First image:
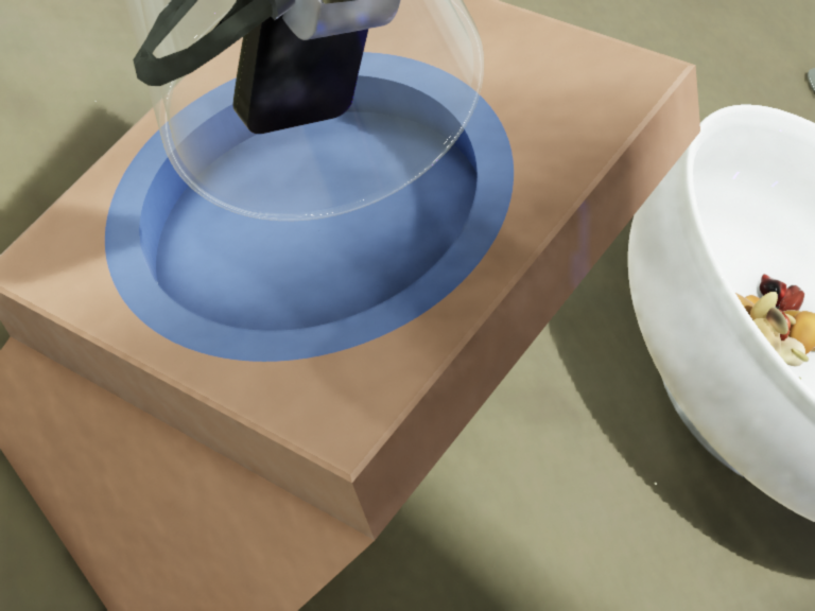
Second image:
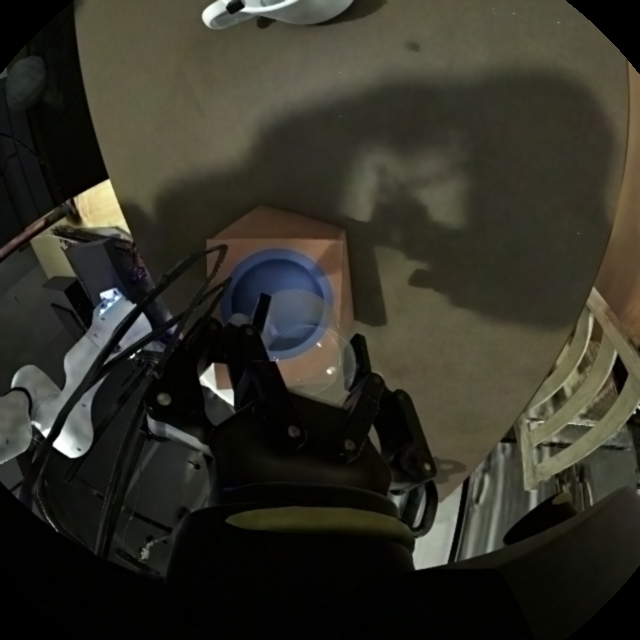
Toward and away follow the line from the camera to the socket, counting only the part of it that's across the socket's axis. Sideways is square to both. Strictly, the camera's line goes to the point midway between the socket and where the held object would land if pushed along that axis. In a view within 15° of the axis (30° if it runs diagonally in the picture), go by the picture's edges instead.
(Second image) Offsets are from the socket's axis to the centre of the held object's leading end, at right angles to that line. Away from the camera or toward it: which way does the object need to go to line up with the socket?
toward

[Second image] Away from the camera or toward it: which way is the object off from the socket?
away

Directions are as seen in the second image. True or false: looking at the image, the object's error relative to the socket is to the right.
True

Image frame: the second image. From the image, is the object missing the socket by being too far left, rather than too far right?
No

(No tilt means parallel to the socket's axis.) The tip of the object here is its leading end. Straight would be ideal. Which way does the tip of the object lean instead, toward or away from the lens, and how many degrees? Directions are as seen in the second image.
Away from the lens, 6°

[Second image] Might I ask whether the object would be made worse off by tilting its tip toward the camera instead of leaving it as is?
No
